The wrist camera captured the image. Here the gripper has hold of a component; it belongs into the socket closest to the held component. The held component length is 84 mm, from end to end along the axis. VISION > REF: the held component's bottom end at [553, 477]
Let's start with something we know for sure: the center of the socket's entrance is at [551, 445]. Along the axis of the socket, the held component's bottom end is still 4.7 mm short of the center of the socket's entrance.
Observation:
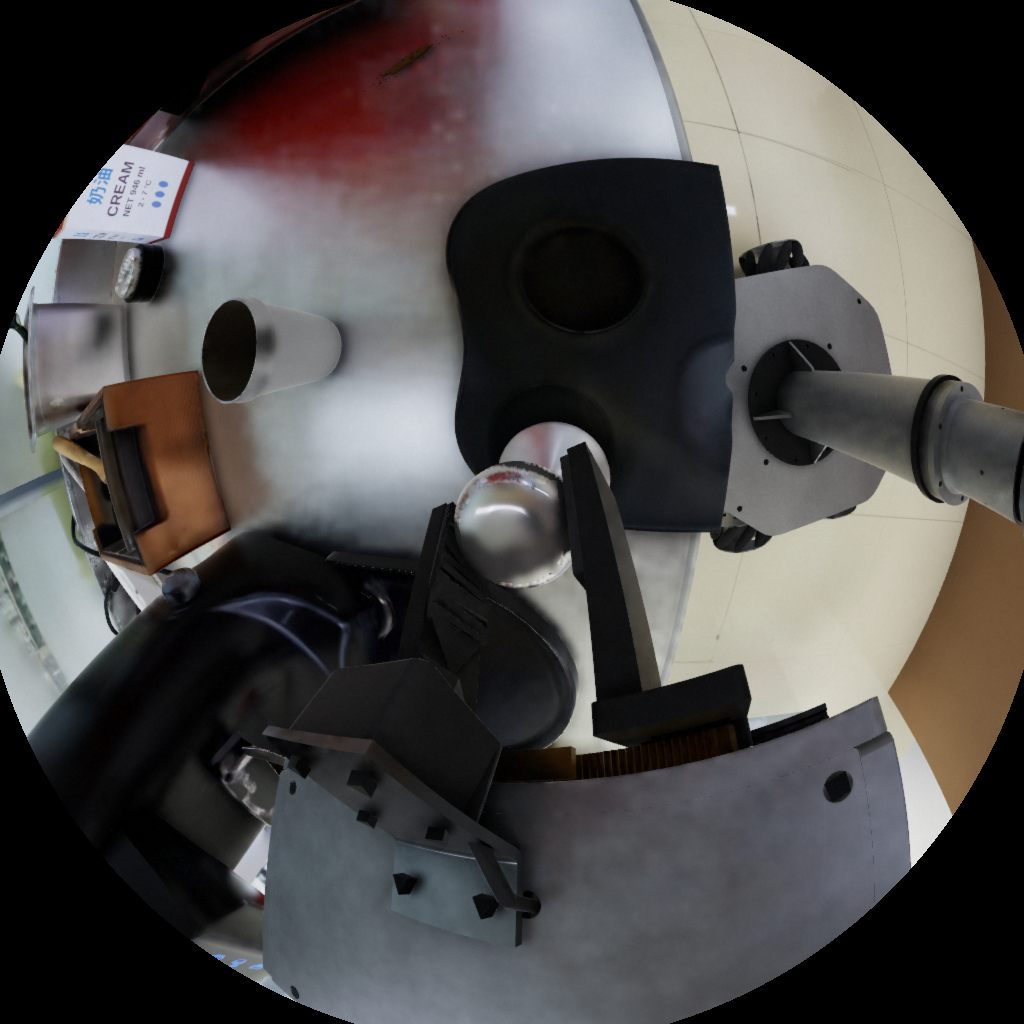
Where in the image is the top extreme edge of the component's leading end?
[555, 421]

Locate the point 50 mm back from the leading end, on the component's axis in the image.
[532, 505]

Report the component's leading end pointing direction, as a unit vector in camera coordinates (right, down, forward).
[0.27, -0.30, 0.91]

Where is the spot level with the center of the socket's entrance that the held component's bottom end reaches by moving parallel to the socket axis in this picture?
[554, 475]

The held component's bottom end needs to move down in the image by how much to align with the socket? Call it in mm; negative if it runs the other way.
-15.9

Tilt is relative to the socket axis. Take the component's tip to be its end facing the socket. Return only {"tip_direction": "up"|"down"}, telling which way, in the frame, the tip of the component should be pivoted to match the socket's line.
{"tip_direction": "up"}

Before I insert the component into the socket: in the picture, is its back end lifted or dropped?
Lifted

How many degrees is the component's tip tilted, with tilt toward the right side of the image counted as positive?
4°

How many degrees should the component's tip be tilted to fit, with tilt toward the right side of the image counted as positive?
-4°

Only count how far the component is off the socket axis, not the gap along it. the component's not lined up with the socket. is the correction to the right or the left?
to the left
